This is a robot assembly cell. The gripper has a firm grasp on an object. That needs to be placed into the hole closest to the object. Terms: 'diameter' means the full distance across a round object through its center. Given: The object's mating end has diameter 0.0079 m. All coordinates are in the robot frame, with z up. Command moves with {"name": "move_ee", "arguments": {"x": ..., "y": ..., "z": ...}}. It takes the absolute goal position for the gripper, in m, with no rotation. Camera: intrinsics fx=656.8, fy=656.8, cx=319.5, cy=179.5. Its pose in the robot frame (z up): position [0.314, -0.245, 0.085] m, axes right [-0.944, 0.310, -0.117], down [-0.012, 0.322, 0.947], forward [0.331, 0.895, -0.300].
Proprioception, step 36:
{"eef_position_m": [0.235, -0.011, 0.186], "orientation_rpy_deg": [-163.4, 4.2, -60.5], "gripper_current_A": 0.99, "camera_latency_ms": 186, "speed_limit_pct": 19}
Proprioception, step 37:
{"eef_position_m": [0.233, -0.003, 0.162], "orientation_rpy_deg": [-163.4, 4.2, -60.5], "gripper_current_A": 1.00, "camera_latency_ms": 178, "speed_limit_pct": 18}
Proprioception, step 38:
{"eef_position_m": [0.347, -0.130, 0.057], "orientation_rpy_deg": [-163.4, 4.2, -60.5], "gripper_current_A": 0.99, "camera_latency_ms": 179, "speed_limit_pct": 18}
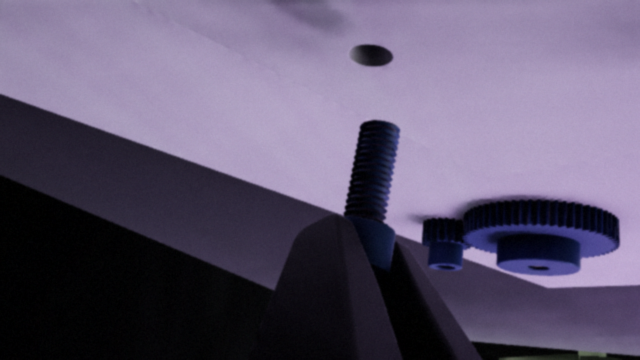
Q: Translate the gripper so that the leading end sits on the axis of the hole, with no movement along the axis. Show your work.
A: Now at [0.347, -0.130, 0.057]
Move by [0.003, -0.001, 0.000]
x: 0.347 + 0.003 = 0.350
y: -0.130 - 0.001 = -0.131
z: 0.057 + 0.000 = 0.057
=> {"name": "move_ee", "arguments": {"x": 0.350, "y": -0.131, "z": 0.057}}
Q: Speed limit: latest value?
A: 18%
